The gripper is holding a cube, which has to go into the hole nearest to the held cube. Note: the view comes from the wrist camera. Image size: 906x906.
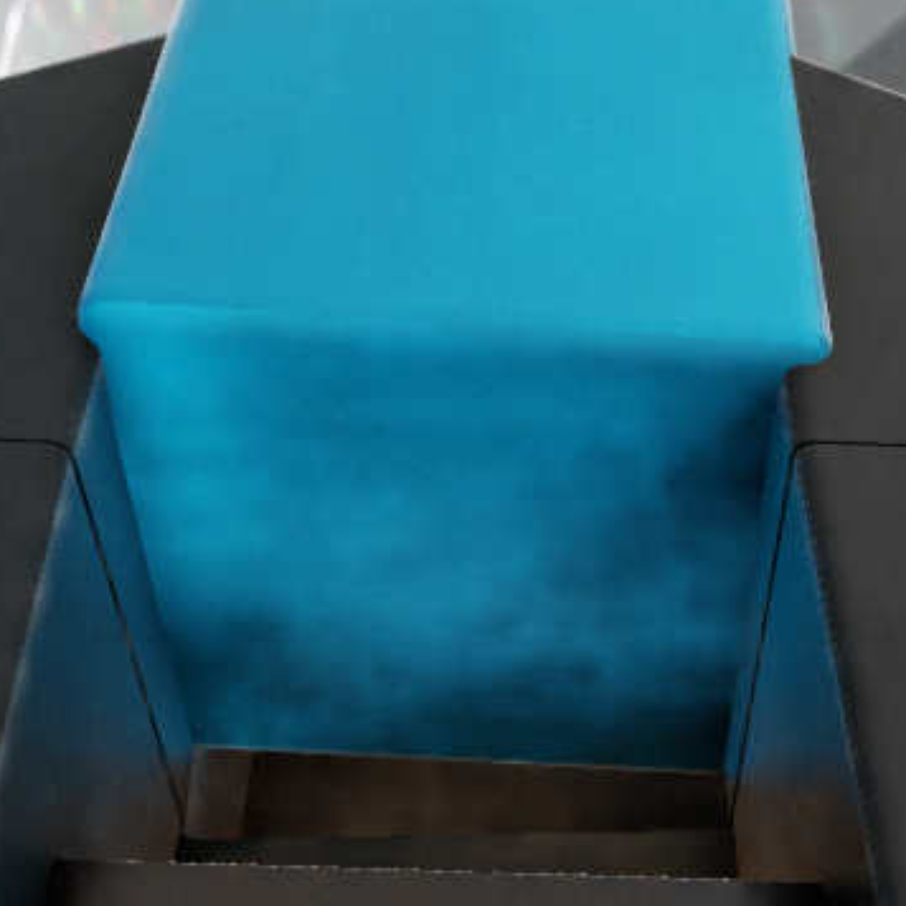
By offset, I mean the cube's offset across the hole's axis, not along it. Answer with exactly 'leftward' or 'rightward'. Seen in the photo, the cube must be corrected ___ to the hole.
rightward
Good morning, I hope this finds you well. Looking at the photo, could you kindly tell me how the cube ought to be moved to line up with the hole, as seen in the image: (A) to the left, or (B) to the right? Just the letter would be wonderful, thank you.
B
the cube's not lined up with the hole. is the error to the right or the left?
to the left
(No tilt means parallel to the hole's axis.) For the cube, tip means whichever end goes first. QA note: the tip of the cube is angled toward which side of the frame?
Left
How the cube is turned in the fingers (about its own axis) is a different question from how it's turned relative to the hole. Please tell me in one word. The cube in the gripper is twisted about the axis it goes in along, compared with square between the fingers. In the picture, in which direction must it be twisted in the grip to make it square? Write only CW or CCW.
CCW
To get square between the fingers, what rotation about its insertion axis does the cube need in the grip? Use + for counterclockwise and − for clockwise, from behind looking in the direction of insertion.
3°
